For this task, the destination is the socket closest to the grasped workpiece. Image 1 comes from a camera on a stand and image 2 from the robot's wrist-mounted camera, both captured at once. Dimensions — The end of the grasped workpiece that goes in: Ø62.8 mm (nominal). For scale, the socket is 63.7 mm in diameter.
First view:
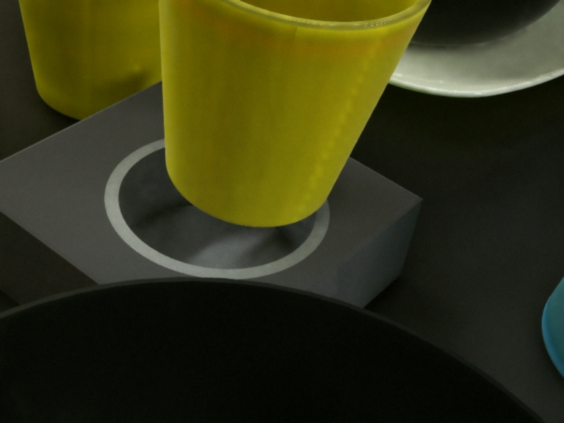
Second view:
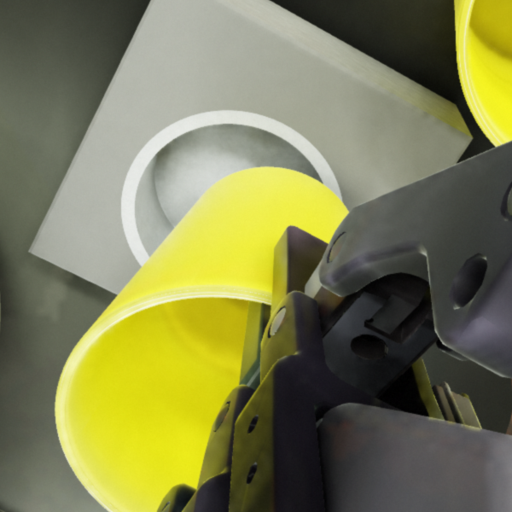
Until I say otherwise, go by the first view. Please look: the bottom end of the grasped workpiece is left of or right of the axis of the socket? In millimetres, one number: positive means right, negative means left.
8.4

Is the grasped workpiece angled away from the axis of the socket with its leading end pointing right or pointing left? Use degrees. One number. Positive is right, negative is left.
-3

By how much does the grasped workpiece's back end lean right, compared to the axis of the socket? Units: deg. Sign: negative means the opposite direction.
3

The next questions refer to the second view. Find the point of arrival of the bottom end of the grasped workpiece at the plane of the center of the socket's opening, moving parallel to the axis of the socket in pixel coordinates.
[273, 236]

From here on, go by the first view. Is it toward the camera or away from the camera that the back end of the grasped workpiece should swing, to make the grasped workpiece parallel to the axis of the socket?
Away

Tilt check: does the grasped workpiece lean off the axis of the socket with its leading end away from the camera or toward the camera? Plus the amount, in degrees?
Away, 3 deg

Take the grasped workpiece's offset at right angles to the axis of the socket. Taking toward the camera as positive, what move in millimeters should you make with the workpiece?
12.4 mm

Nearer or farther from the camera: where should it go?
nearer

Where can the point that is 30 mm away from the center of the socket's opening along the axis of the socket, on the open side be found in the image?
[227, 124]

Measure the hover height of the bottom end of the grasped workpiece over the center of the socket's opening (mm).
3.9 mm

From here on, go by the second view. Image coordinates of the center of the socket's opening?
[232, 216]

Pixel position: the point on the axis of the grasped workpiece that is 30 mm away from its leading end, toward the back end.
[260, 296]

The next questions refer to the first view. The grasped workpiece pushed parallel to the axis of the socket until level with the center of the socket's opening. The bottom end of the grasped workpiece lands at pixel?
[247, 180]

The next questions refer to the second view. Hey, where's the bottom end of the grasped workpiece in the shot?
[272, 241]

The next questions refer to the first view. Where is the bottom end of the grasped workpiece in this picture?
[248, 170]

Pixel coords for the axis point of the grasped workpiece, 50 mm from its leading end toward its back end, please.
[277, 44]

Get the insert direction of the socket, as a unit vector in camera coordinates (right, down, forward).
[-0.14, 0.76, 0.64]

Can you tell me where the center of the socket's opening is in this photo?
[218, 200]

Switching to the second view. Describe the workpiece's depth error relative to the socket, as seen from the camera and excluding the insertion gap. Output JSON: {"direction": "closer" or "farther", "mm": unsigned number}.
{"direction": "farther", "mm": 3.6}
